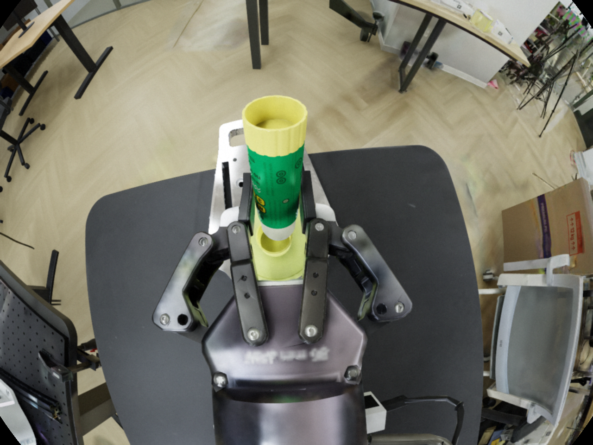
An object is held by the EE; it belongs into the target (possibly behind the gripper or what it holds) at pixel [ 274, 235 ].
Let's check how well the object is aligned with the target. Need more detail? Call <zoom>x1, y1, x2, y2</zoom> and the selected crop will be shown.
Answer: <zoom>200, 130, 340, 270</zoom>
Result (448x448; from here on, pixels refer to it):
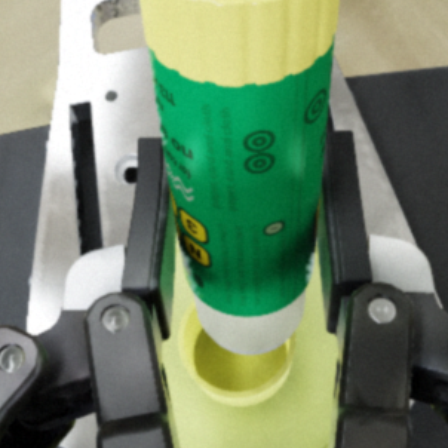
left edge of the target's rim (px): [183, 338]

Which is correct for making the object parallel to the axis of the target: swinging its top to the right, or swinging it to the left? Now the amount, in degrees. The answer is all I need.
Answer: 0°

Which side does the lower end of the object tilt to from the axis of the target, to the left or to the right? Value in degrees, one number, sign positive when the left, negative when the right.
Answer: 0
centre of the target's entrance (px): [236, 339]
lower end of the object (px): [250, 312]

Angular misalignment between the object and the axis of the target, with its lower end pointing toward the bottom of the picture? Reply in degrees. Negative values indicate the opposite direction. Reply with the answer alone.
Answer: 17
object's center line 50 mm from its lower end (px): [245, 190]
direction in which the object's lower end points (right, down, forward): [-0.04, 0.50, 0.86]
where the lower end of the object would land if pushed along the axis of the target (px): [251, 317]

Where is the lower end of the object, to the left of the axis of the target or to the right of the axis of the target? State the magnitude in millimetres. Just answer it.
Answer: right, 4 mm
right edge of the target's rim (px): [290, 339]

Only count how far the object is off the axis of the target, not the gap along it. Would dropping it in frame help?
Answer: Yes

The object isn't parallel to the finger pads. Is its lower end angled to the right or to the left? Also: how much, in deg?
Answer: 0°
